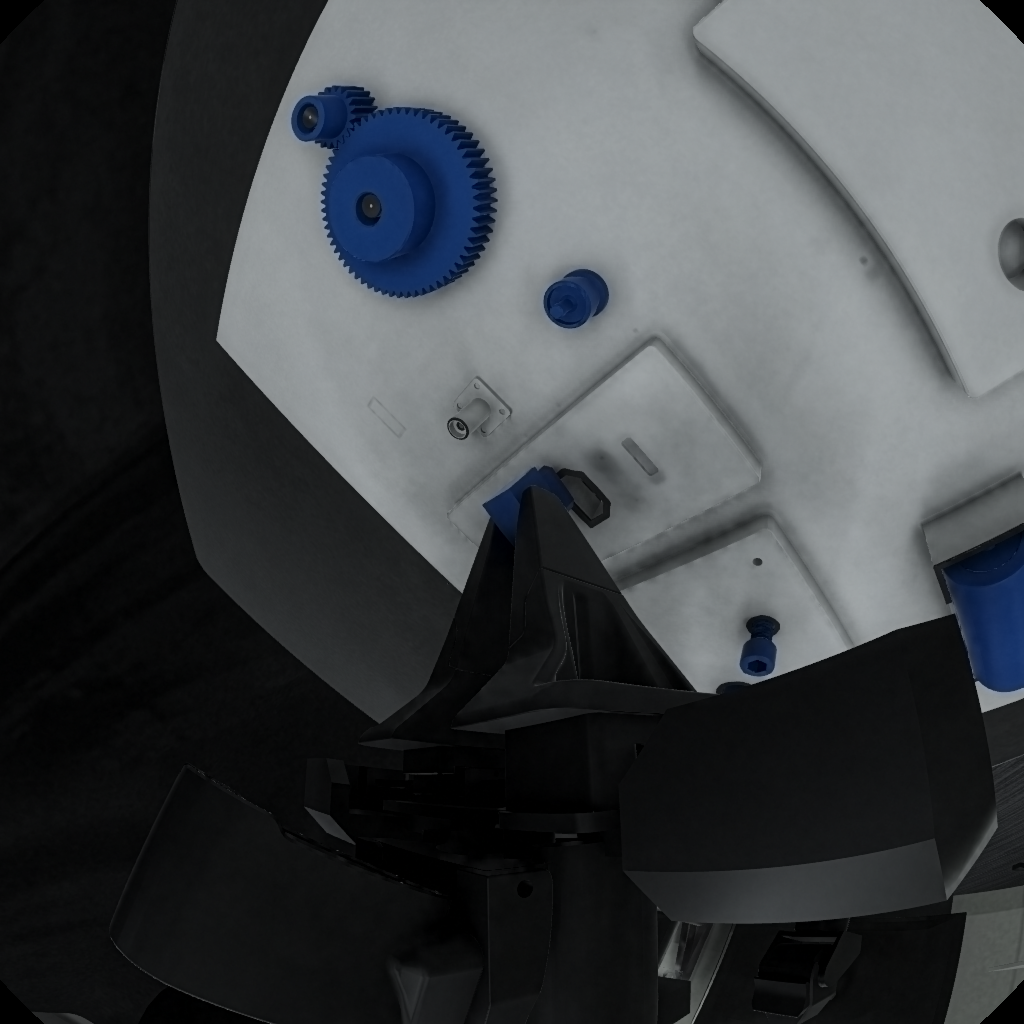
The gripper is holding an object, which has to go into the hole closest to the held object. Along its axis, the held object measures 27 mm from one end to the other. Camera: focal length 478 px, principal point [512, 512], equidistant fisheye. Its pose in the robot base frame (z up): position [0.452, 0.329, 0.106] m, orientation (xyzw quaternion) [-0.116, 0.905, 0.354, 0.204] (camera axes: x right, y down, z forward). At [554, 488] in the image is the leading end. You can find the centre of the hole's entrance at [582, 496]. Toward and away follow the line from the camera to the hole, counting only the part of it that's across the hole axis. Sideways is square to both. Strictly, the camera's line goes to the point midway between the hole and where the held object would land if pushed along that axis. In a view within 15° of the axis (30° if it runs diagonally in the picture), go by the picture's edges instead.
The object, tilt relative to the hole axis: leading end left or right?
right
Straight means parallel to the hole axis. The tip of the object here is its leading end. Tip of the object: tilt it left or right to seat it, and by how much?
Left by 6°
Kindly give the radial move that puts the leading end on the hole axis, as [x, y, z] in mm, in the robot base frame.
[-8.6, 3.2, 0.0]
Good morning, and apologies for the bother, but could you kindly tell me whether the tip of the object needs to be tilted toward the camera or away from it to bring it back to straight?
Toward
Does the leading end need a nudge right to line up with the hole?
yes
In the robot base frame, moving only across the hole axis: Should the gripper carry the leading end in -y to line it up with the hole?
no
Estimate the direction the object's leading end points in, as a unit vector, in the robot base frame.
[-0.05, 0.16, -0.99]
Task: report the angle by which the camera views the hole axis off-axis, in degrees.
42
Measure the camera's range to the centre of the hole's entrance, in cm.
16.1 cm
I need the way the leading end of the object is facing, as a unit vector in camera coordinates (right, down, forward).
[0.48, -0.45, 0.75]
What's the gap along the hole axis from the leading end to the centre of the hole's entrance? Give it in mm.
4.6 mm
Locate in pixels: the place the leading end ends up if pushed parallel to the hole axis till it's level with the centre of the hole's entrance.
[560, 480]
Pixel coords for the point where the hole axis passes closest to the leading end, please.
[577, 504]
